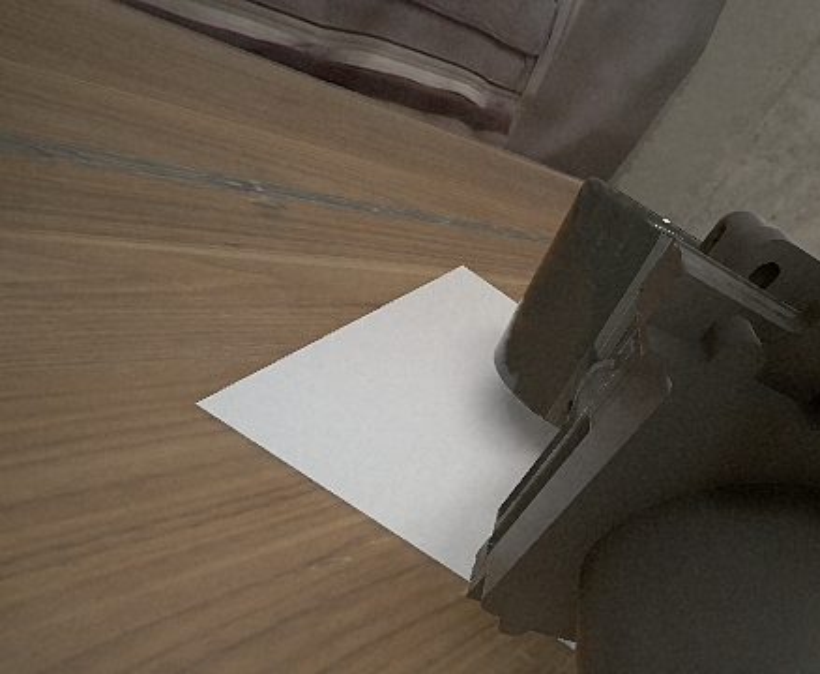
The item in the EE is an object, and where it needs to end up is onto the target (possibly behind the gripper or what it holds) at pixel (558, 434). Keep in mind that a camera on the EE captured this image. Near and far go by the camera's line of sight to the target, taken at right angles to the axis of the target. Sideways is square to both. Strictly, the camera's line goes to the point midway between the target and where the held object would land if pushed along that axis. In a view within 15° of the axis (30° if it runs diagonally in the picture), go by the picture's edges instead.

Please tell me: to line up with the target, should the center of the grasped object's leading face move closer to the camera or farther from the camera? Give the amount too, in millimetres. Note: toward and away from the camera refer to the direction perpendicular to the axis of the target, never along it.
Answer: farther, 15.3 mm
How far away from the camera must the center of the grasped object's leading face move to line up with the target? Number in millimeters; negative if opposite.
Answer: 15.3
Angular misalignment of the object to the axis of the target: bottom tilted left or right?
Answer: right
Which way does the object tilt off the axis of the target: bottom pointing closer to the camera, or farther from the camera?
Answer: closer
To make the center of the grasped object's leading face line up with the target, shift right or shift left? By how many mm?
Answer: right, 13.5 mm
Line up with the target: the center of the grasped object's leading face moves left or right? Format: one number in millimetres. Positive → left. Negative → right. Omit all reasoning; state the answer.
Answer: -13.5
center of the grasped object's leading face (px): (567, 386)
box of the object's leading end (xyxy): [492, 339, 636, 444]
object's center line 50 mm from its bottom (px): (612, 313)
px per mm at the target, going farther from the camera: 1.0
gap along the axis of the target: 45.0 mm
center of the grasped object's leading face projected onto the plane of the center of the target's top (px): (531, 434)
